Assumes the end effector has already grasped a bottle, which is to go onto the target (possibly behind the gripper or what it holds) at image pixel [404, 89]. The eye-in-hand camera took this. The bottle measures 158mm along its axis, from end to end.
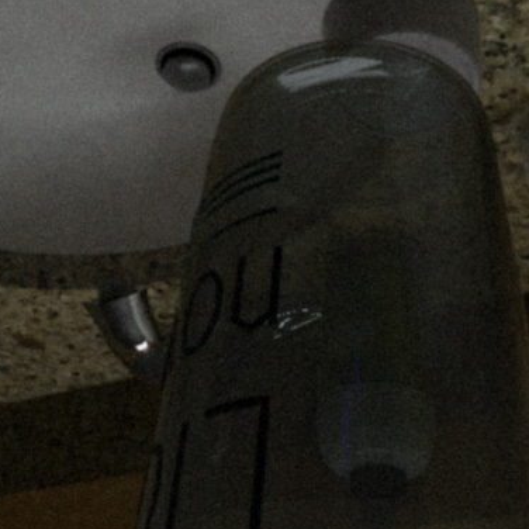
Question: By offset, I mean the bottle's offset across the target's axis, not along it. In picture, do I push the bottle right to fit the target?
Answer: Yes

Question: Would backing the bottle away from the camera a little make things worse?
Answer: Yes

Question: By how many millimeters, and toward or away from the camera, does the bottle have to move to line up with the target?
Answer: 2 mm toward the camera.

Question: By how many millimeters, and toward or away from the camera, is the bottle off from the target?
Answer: 2 mm away from the camera.
